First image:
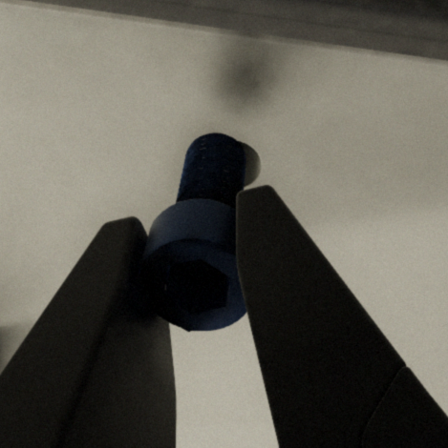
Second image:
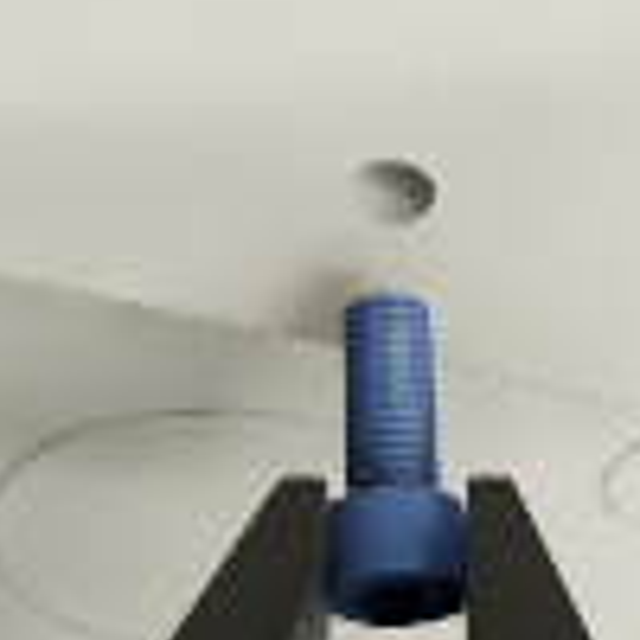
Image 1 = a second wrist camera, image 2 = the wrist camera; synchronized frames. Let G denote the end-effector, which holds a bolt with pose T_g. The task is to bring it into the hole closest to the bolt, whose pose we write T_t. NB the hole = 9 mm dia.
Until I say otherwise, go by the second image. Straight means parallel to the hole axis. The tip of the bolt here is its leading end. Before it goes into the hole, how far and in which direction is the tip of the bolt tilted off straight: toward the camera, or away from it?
7° toward the camera
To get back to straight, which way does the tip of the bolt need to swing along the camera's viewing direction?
Away from the camera
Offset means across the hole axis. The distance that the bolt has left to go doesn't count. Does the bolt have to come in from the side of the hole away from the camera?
Yes
